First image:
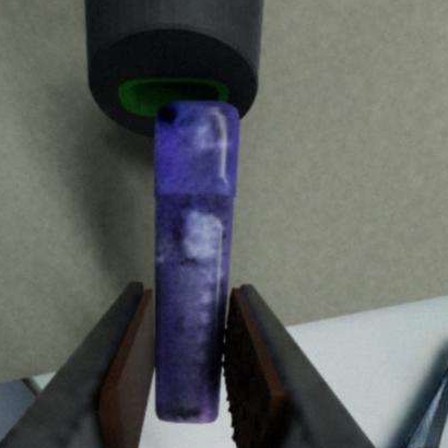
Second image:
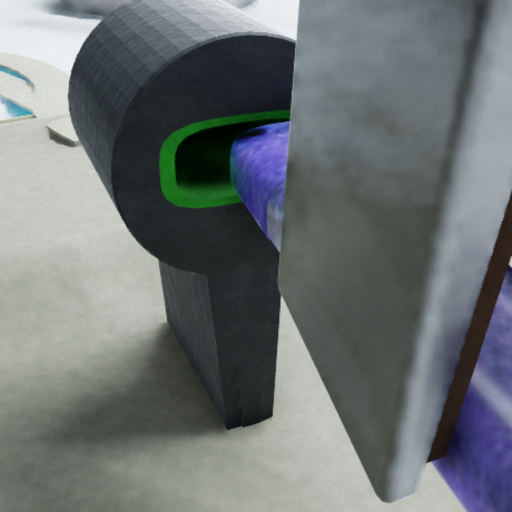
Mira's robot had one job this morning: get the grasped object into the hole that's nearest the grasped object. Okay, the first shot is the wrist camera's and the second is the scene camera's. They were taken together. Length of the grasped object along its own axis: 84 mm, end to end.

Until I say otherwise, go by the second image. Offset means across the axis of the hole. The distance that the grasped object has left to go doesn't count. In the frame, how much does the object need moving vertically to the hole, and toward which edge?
1.5 mm, toward the bottom edge

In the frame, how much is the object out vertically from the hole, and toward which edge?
1.5 mm, toward the top edge

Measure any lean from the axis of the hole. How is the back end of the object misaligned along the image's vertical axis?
Tilted down

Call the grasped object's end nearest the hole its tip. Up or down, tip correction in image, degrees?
Down 5°

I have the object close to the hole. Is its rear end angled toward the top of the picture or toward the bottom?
Bottom

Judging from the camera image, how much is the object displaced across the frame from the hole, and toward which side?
6.0 mm toward the right

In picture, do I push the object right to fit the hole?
No
